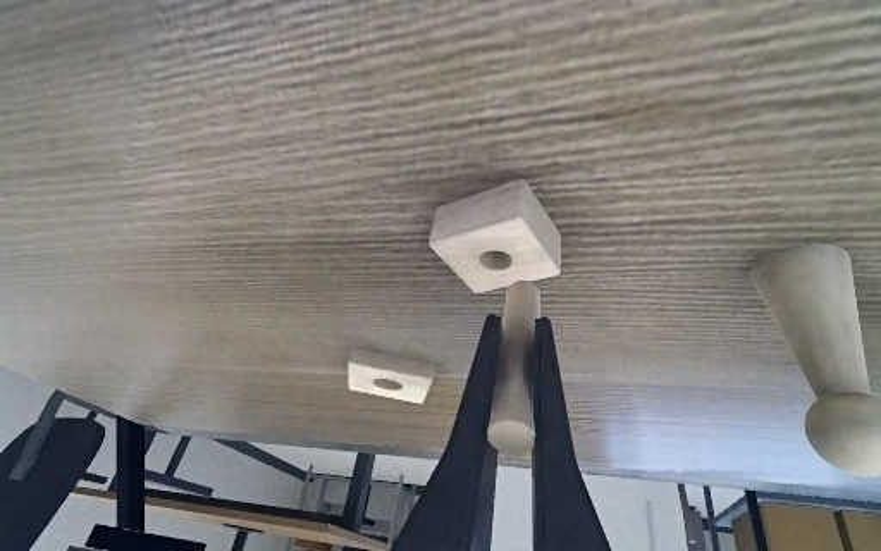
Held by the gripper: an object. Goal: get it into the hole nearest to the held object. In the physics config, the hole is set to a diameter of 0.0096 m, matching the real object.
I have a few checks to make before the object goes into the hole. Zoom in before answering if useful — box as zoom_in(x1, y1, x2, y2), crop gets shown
zoom_in(430, 220, 680, 470)
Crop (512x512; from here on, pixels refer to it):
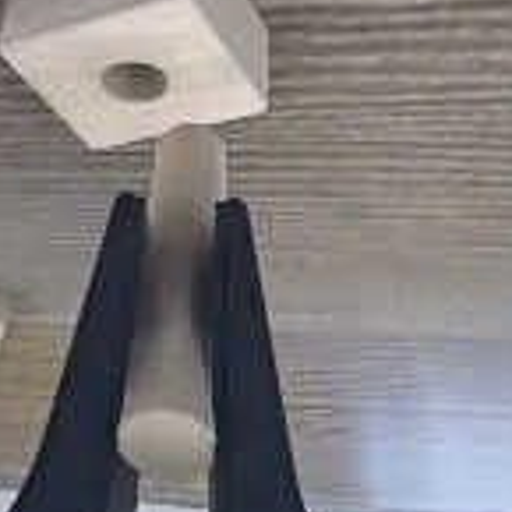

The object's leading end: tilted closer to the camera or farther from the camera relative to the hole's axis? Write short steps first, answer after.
If it were straight, the object would be seen about 57° from end-on
It's seen about 33° from end-on
Its rear end leans 57 - 33 = 24° closer to the camera, so its leading end points farther from the camera
Final answer: Farther

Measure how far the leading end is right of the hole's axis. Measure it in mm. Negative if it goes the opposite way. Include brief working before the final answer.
Leading end at [191, 149], hole at [133, 84]
Gap along the axis ≈ 13.7 mm
Pushed straight in, it lands at [195, 67]
Its miss has a component of 60.6 px right
Scale that way ≈ 7.09 px/mm
Offset = 60.6 / 7.09 = 8.5 mm
Final answer: 8.5

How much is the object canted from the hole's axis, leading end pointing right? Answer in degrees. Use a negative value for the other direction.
1

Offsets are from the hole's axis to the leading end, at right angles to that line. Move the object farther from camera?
Yes

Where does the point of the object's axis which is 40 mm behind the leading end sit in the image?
[175, 375]

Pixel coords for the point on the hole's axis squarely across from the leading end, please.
[125, 164]

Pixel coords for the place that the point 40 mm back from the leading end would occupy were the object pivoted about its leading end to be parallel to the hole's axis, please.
[173, 460]
